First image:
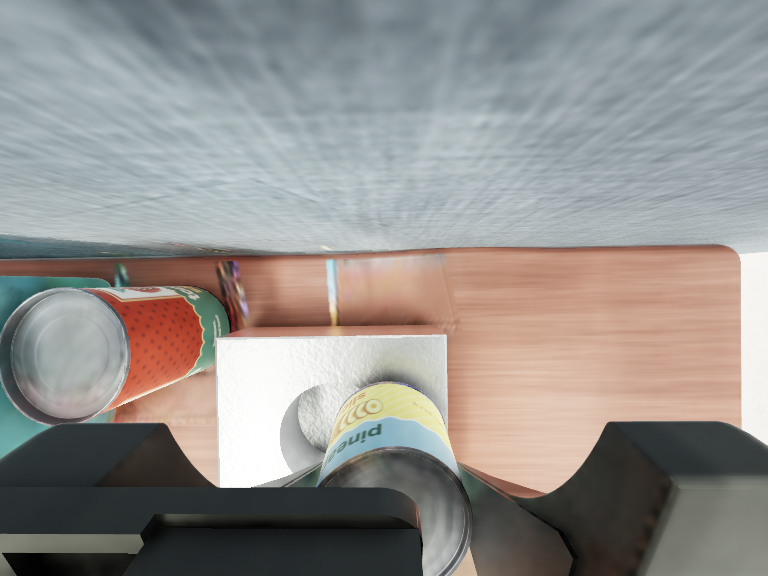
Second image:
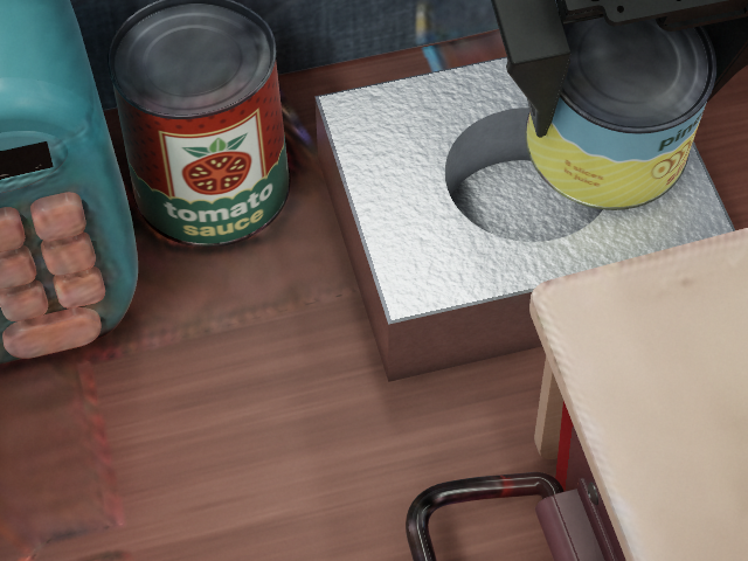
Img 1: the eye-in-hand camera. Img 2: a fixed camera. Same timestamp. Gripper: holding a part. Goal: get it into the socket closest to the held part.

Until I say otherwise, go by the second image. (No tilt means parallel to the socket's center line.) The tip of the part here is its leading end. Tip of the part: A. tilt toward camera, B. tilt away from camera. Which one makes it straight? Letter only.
A
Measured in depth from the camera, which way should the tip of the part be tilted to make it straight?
Toward the camera
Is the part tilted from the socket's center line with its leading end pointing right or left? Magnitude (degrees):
Left, 3°
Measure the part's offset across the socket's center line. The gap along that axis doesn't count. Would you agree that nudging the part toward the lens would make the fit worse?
No
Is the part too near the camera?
No
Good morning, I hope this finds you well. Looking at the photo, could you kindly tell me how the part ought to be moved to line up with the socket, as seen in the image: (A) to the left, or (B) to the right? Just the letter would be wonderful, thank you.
A
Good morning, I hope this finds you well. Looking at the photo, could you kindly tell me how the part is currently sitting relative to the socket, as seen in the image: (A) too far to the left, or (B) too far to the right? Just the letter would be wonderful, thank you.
B
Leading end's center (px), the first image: [389, 434]
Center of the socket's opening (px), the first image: [333, 437]
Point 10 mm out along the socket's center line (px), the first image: [330, 446]
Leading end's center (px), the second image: [607, 139]
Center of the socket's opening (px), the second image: [528, 173]
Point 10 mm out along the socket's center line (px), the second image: [530, 157]
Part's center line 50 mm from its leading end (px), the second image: [627, 66]
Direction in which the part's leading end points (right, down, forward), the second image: [-0.03, 0.46, 0.89]
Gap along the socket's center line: 5.1 mm
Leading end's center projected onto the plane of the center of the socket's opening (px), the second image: [605, 147]
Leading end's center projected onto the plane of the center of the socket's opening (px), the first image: [389, 429]
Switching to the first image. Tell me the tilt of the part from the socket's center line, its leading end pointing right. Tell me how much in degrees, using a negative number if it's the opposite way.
-2
